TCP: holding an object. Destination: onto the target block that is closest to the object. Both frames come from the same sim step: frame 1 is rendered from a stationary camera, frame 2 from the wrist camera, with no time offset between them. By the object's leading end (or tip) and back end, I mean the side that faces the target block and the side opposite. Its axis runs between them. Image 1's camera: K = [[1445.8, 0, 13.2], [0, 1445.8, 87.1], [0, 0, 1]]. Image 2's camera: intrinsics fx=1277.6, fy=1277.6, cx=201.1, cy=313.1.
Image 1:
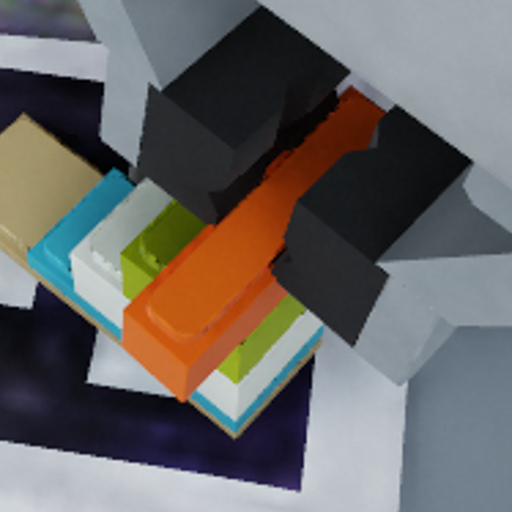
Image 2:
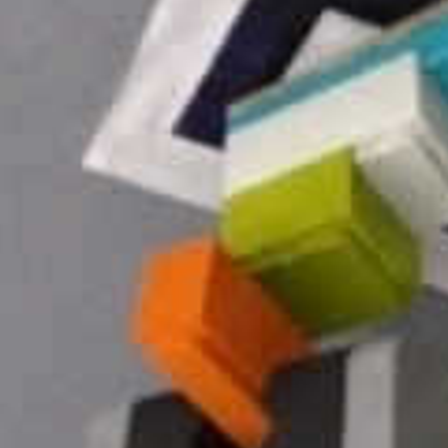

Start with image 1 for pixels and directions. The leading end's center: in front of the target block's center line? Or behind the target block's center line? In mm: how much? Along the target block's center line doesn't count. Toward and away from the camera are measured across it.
4.7 mm in front
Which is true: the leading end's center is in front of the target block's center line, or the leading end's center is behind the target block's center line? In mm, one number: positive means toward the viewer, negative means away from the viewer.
4.7
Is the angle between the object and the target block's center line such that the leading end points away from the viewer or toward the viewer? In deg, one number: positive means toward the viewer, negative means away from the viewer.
-4
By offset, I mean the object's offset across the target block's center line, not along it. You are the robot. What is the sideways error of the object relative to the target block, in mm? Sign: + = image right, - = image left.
+3.5 mm
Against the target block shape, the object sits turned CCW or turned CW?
CW
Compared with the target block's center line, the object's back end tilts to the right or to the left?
right
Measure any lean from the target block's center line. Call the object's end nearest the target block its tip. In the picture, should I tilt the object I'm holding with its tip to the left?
No
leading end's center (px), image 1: (263,261)
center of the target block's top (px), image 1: (228,237)
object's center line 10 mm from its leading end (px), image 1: (273,217)
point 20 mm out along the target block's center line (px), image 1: (234,130)
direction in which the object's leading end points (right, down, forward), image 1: [0.06, 0.50, 0.86]
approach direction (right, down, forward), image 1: [0.10, 0.57, 0.82]
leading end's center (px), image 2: (266,337)
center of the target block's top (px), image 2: (322,295)
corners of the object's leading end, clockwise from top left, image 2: (148,256), (215,235), (371,408), (309,421)
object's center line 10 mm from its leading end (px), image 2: (254,418)
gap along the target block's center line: 4.5 mm
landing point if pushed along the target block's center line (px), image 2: (268,303)
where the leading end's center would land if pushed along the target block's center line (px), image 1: (261,282)
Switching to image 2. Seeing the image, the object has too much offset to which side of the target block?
The left
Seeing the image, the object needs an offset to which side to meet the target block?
The right
